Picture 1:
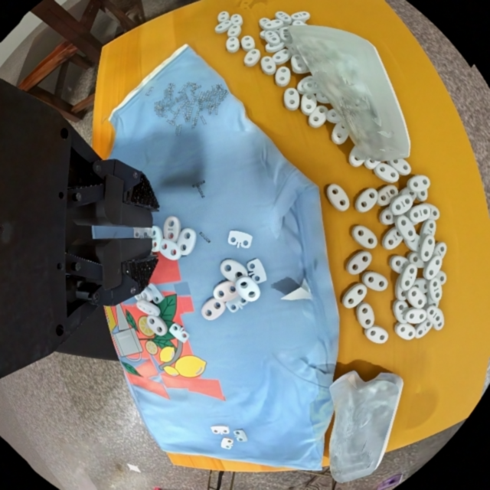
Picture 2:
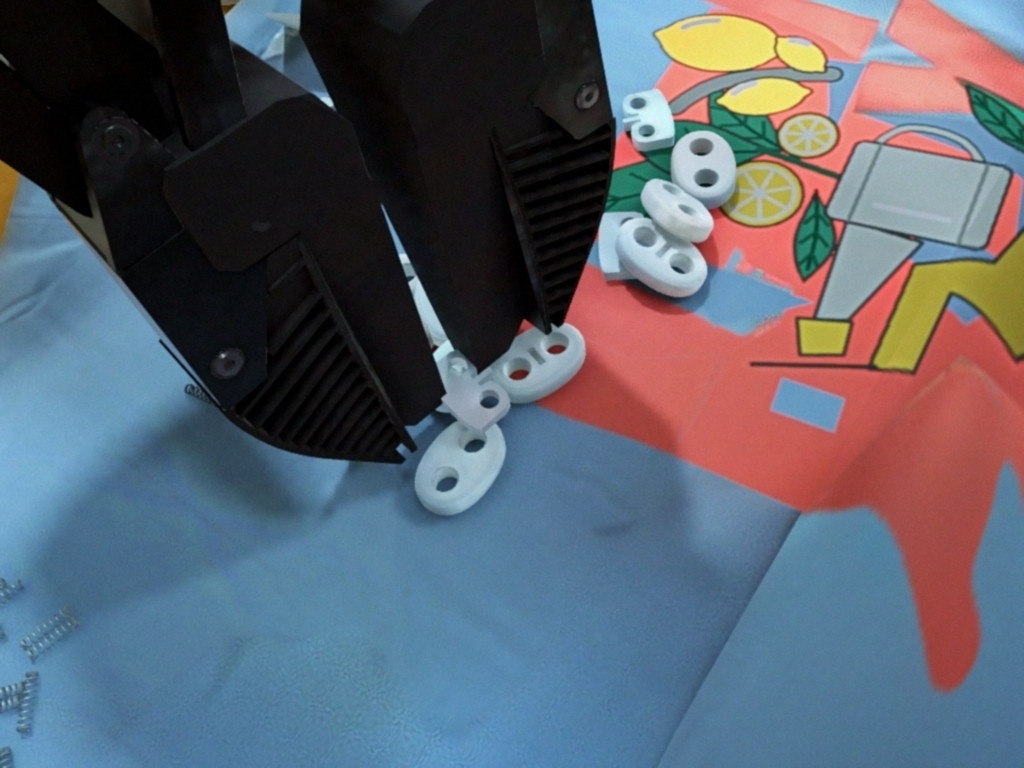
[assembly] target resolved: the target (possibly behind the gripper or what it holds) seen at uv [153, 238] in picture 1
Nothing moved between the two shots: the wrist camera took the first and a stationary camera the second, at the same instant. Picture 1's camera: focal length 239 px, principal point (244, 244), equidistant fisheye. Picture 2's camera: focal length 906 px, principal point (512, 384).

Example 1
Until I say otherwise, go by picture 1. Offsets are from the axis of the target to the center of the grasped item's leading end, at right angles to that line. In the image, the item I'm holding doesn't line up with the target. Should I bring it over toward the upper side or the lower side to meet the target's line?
lower
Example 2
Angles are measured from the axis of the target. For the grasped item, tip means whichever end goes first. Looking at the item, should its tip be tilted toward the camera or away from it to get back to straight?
away
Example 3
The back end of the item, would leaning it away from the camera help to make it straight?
No
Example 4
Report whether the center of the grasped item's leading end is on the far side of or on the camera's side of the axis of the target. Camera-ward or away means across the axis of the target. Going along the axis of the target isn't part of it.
Far side
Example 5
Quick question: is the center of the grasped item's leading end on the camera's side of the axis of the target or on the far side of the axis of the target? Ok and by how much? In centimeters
Far side, 0.87 cm
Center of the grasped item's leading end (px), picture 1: (143, 233)
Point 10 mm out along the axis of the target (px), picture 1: (146, 238)
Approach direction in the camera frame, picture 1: [0.18, -0.01, 0.98]
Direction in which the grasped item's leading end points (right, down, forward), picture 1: [0.31, -0.03, 0.95]
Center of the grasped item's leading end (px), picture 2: (470, 392)
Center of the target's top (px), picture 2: (462, 362)
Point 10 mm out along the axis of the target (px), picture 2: (454, 337)
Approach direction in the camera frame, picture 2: [0.13, 0.50, 0.85]
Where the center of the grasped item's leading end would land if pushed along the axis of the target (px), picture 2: (472, 398)
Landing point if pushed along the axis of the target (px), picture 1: (145, 233)
